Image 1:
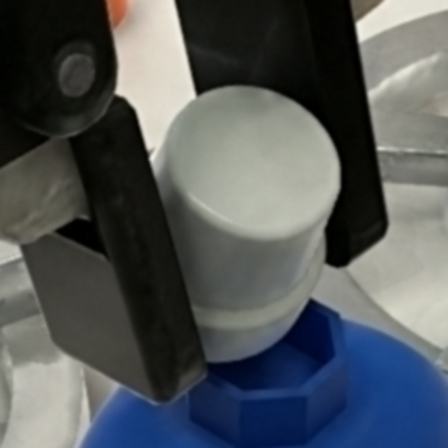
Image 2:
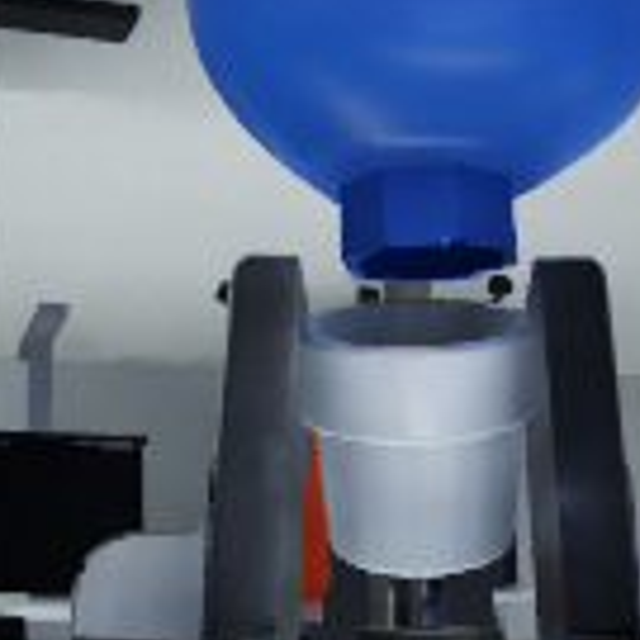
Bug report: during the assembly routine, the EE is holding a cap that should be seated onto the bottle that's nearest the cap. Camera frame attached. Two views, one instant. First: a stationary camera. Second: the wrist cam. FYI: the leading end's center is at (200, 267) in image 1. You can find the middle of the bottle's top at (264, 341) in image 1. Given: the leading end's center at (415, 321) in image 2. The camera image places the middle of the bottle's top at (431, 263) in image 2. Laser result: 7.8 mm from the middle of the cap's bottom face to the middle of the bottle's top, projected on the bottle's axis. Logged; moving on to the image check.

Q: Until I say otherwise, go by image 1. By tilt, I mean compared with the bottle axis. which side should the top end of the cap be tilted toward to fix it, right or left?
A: left
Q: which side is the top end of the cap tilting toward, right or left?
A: right
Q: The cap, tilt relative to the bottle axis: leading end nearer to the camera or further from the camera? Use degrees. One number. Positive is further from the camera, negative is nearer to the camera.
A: 17
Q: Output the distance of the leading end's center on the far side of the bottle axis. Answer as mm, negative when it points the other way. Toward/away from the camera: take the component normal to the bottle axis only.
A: 4.4
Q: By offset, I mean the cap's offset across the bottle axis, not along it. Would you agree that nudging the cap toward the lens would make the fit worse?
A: No
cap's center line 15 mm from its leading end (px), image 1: (234, 199)
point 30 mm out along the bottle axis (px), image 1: (264, 139)
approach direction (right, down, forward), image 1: [0.07, 0.71, 0.70]
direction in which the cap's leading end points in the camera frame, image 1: [-0.19, 0.46, 0.87]
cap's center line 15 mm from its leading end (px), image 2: (420, 464)
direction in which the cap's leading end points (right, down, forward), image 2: [-0.03, -0.99, -0.11]
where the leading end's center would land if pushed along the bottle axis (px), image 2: (411, 245)
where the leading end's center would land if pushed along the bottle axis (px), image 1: (201, 315)
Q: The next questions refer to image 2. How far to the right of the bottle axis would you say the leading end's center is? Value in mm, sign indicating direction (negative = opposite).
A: -1.9
